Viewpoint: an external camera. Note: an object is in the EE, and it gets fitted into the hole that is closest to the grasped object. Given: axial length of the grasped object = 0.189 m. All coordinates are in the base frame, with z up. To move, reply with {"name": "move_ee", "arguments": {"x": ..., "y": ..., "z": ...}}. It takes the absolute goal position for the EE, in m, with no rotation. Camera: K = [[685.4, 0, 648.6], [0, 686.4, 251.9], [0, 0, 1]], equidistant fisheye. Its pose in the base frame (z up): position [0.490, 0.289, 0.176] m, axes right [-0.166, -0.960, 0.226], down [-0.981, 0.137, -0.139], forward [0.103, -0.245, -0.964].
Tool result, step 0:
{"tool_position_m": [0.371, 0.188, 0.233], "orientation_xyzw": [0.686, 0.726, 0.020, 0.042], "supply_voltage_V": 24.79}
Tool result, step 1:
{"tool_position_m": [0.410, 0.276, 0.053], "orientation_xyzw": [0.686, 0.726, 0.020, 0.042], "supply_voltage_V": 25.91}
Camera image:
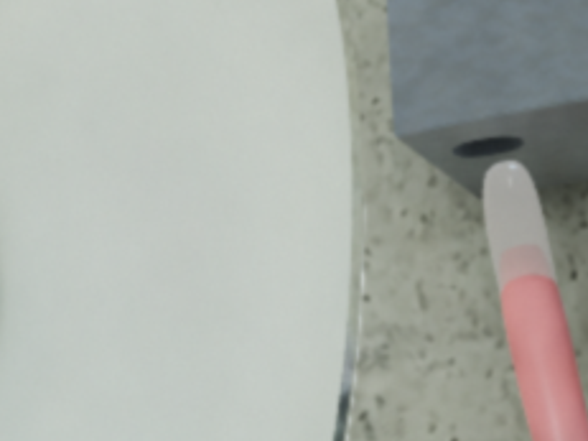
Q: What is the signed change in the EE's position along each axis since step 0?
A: [0.039, 0.088, -0.180]

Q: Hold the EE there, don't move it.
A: {"name": "move_ee", "arguments": {"x": 0.410, "y": 0.276, "z": 0.053}}
